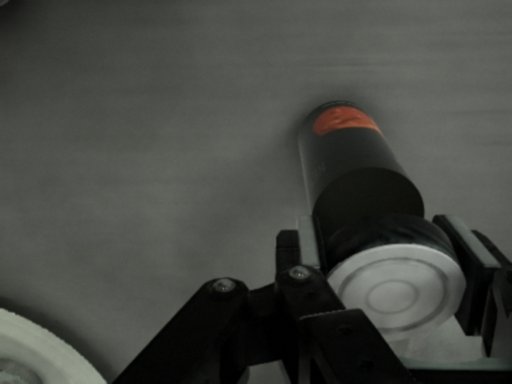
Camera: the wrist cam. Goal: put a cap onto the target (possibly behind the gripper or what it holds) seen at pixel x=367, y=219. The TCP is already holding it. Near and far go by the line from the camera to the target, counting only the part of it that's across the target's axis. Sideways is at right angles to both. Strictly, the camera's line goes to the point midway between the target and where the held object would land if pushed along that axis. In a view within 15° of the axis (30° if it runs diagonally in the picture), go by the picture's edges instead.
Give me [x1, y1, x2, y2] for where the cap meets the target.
[222, 94, 512, 384]
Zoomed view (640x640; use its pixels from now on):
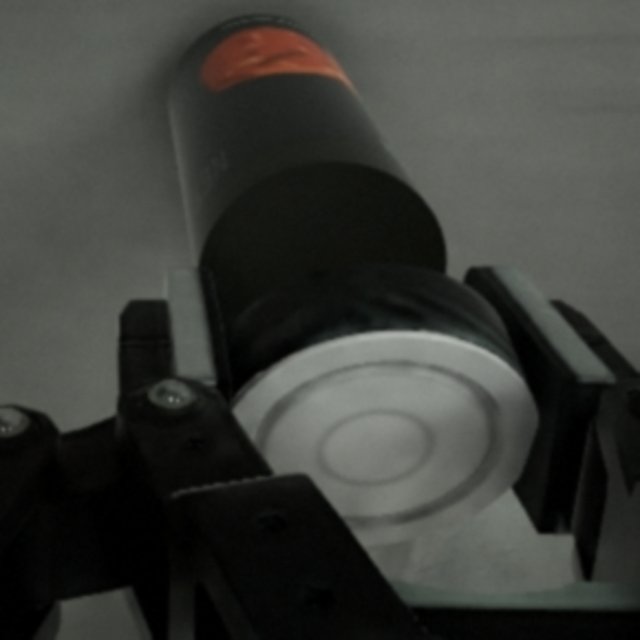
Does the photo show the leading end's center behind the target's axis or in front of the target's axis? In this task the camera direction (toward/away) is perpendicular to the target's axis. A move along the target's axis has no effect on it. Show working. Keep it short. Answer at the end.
Leading end at (356, 376), target at (321, 275)
Gap along the axis ≈ 31.0 mm
Pushed straight on, it lands at (316, 268)
Its miss has a component of 8.9 px toward the viewer
Scale that way ≈ 5.39 px/mm
Offset = 8.9 / 5.39 = 1.7 mm
Final answer: in front
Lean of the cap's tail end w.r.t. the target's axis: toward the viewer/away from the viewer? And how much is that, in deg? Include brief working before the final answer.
If it were straight, the cap would be seen about 36° from end-on
It's seen about 47° from end-on
Its tail end leans 47 - 36 = 11° away from the viewer, so its leading end points toward the viewer
Final answer: away, 11 deg
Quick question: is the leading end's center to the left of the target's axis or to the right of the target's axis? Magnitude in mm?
left, 0.3 mm
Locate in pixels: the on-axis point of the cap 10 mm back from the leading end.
(370, 432)
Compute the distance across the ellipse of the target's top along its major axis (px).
251 px
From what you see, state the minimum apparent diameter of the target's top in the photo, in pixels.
214 px
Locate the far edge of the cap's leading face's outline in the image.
(393, 465)
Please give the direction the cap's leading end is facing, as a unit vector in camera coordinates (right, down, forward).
[0.02, -0.61, 0.79]
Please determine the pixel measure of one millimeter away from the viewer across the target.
5.4
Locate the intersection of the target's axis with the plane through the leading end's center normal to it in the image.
(362, 384)
